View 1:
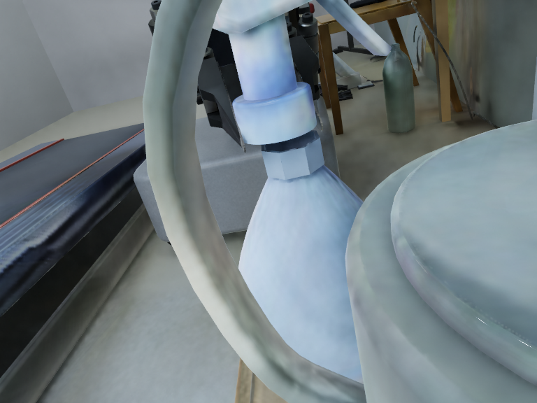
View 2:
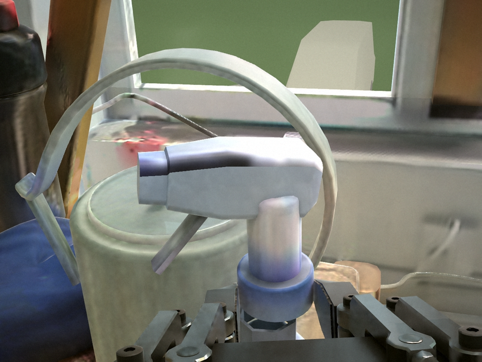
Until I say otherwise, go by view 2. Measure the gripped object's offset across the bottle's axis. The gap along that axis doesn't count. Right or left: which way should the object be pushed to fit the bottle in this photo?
It should be pushed to the left.
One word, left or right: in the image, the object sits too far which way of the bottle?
right
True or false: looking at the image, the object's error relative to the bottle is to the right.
True
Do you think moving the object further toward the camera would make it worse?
No
